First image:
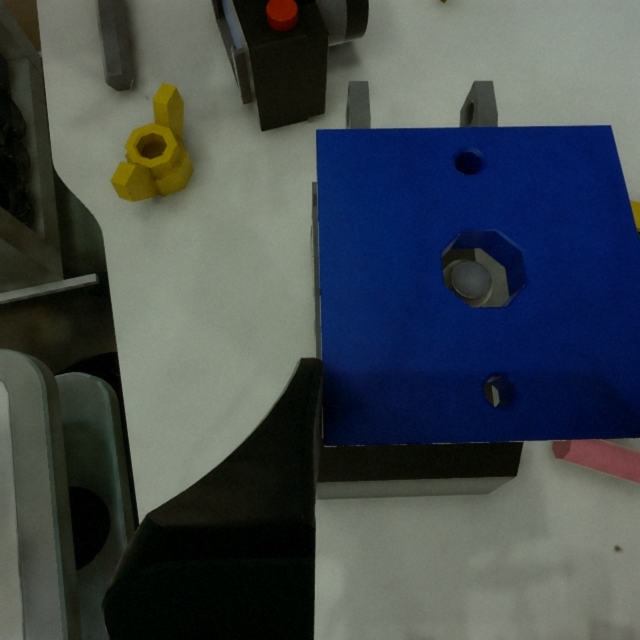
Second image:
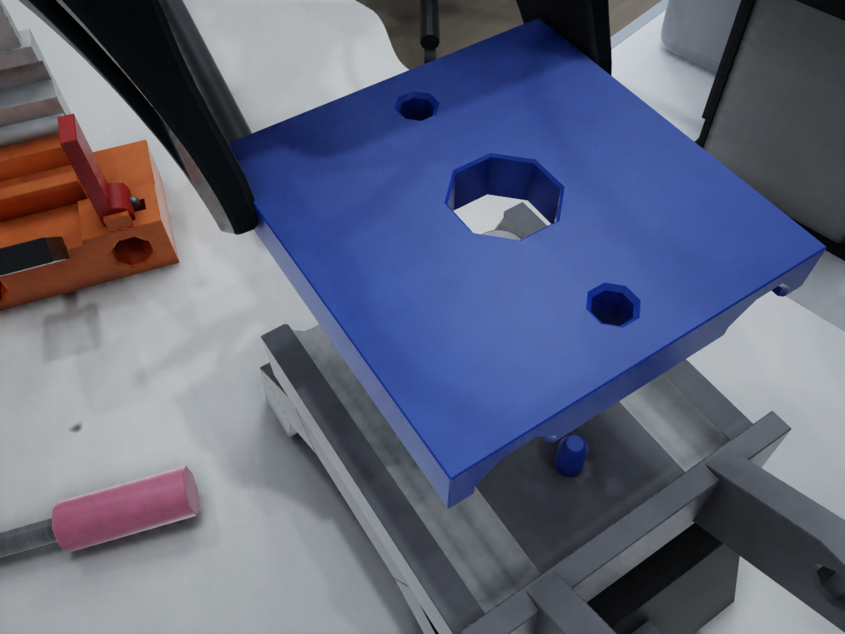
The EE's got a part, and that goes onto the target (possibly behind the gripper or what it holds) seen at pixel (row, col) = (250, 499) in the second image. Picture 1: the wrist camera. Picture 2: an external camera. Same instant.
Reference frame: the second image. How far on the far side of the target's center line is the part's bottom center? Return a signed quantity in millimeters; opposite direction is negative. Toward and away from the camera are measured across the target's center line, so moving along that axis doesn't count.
2.7
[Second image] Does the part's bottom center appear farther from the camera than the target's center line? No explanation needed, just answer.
yes
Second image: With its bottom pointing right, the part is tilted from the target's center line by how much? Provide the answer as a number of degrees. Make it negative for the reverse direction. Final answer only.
-2
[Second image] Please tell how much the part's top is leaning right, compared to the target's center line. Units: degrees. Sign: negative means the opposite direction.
2
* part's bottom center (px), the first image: (469, 283)
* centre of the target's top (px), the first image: (471, 278)
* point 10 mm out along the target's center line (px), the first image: (483, 266)
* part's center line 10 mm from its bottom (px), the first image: (481, 270)
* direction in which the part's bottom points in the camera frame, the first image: [-0.01, 0.28, 0.96]
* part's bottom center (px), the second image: (499, 235)
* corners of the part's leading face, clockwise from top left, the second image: (225, 189), (532, 59), (802, 285), (448, 509)
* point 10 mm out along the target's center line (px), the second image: (502, 217)
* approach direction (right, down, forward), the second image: [0.02, 0.59, 0.81]
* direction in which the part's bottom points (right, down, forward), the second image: [0.00, 0.58, 0.81]
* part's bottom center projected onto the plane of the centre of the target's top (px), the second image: (499, 240)
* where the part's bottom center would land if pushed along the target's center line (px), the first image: (467, 285)
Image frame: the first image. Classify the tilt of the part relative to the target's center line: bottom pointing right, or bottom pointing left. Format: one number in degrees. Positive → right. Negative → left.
1
